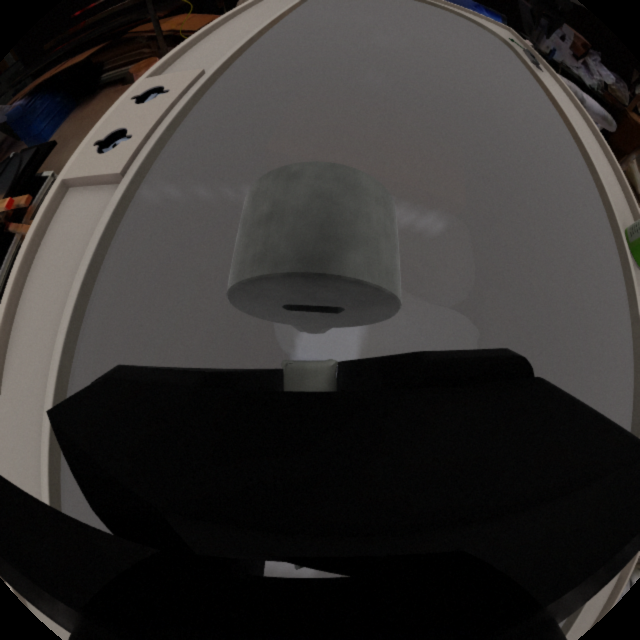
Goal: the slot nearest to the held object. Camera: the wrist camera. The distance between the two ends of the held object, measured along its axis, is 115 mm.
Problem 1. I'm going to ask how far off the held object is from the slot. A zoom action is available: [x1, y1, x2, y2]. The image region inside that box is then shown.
[260, 290, 370, 400]
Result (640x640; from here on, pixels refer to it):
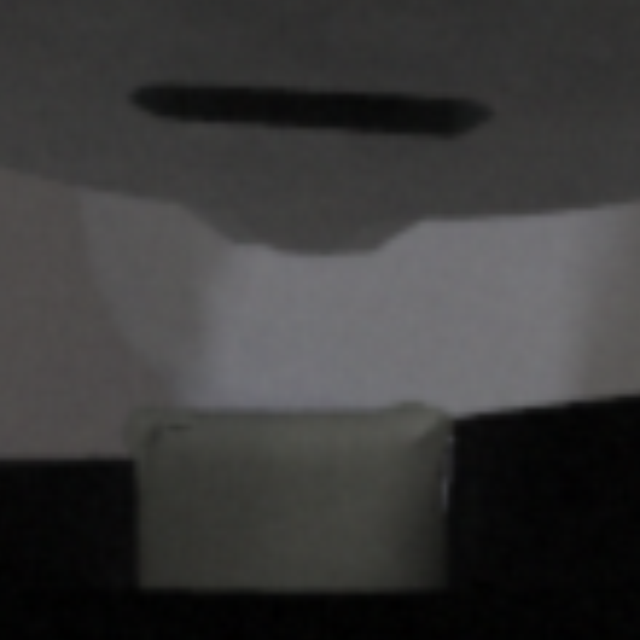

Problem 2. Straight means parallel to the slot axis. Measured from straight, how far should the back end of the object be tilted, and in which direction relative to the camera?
11°, toward the camera

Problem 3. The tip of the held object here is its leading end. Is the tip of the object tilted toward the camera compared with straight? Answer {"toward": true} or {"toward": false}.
{"toward": true}

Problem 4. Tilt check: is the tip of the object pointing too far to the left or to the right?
left

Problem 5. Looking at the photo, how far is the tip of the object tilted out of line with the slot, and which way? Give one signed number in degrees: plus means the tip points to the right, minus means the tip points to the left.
-4°

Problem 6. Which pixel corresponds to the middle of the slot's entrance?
(310, 109)

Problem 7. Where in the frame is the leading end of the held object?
(287, 401)

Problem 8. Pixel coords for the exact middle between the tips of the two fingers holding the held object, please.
(294, 532)

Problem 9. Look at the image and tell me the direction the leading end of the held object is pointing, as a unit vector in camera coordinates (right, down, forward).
[0.00, -1.00, 0.05]

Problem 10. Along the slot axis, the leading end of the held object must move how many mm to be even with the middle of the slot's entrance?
20.4 mm

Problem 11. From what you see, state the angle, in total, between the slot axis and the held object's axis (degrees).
12
